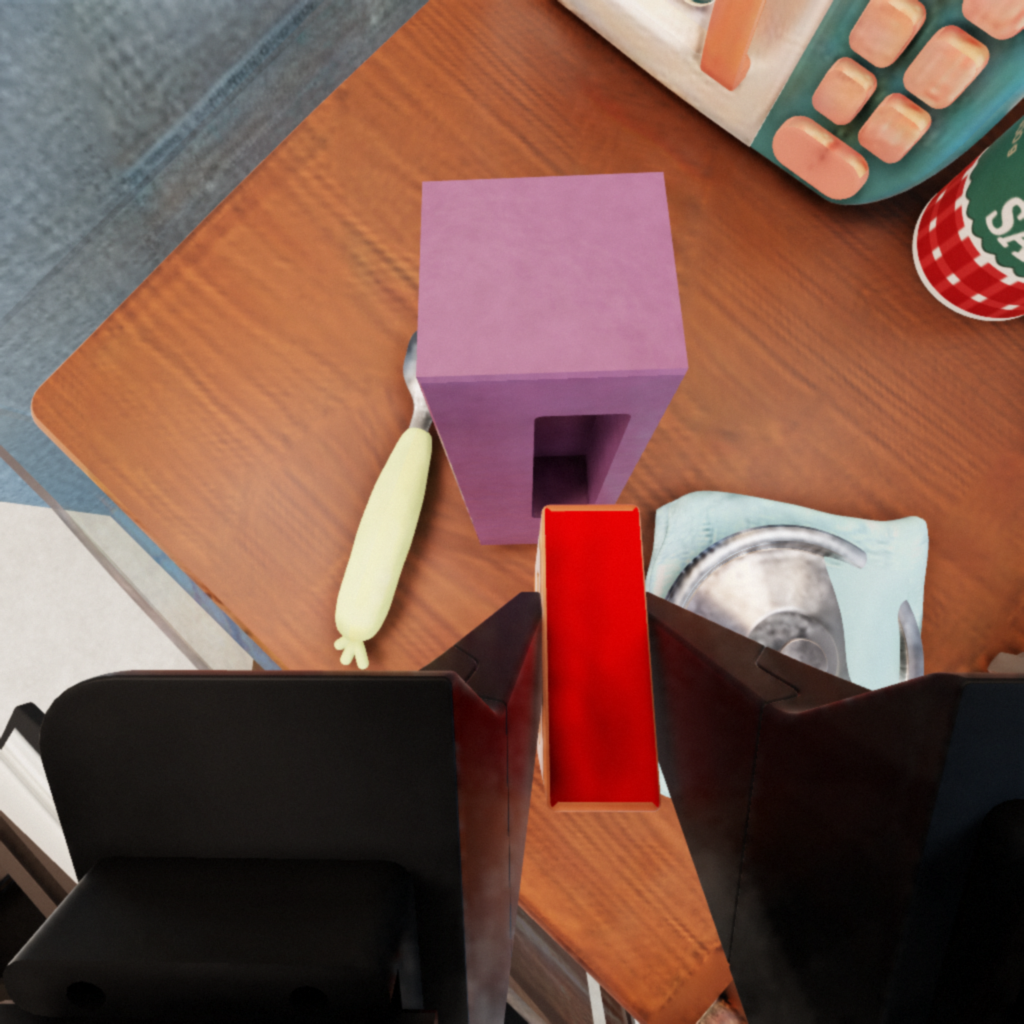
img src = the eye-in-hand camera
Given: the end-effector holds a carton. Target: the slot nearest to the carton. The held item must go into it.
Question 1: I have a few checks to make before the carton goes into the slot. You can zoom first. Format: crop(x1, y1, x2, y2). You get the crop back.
crop(150, 280, 720, 850)
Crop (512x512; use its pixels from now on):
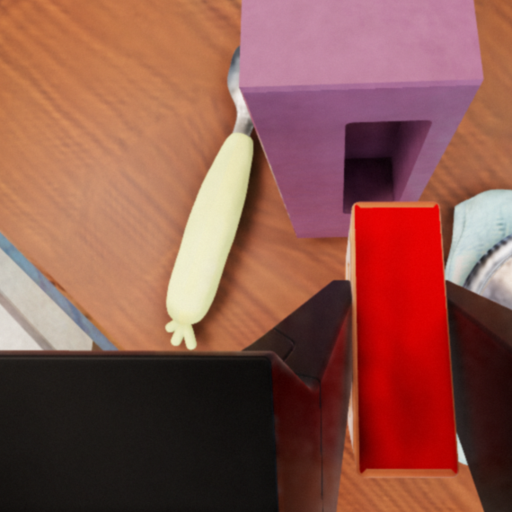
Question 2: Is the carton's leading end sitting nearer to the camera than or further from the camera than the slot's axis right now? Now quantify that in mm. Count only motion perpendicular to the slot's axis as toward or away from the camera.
4.5 mm nearer
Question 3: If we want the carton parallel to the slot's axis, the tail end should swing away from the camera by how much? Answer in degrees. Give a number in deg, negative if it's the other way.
+1
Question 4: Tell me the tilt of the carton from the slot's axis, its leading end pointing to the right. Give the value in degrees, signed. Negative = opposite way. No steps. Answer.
+1
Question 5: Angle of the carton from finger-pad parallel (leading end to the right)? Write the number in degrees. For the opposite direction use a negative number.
0
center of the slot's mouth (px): [376, 179]
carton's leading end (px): [379, 240]
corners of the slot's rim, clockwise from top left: [345, 122], [433, 119], [394, 212], [342, 213]
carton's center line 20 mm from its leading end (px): [382, 317]
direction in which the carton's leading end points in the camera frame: [0.00, -0.96, 0.29]
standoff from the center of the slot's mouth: 19.1 mm
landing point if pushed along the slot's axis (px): [376, 173]
